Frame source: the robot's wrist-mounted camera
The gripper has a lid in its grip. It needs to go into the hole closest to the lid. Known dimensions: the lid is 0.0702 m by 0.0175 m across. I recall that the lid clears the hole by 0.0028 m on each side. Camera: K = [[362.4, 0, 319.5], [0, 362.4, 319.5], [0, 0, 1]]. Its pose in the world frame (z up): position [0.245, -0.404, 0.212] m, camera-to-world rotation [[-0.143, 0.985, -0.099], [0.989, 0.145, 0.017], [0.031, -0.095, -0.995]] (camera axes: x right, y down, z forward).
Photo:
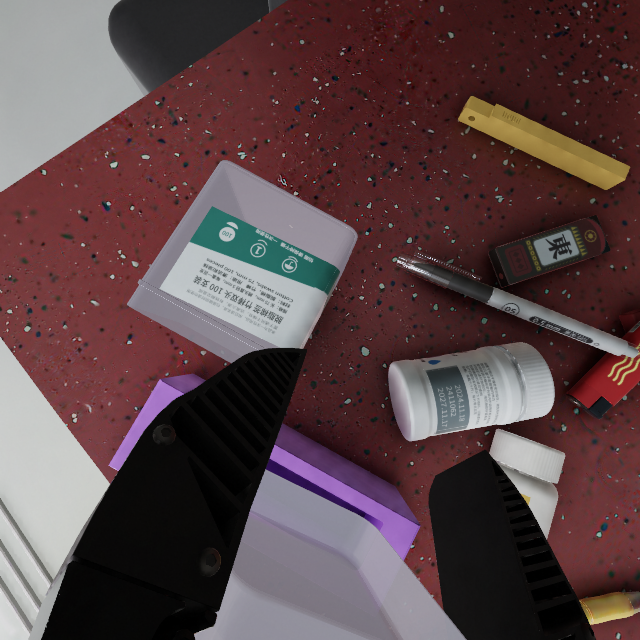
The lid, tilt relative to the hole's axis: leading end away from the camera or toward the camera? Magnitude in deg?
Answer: toward, 2°

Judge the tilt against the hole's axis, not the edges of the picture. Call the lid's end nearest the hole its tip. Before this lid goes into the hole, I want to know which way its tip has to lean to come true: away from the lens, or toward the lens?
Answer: Away from the lens

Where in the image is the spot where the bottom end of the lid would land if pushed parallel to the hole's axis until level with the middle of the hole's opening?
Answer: (291, 490)

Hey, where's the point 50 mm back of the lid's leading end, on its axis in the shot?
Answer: (326, 601)

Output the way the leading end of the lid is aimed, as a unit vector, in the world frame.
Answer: [-0.03, -0.25, -0.97]

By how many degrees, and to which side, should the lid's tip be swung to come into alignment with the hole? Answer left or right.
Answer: 14 degrees, right

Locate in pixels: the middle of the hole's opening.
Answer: (293, 504)

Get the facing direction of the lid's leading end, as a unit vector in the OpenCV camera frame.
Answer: [-0.27, 0.02, 0.96]

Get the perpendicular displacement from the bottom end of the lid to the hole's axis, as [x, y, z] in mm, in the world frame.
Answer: [5.6, 2.0, 0.0]

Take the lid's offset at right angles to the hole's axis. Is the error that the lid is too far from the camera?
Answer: No

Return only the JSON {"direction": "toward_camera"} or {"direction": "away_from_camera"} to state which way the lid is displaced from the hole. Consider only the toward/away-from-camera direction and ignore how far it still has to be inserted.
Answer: {"direction": "toward_camera"}

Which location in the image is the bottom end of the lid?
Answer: (289, 506)

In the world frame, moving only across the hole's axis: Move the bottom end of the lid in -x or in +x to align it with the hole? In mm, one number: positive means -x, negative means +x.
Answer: -6

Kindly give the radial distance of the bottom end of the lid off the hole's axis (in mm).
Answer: 6 mm
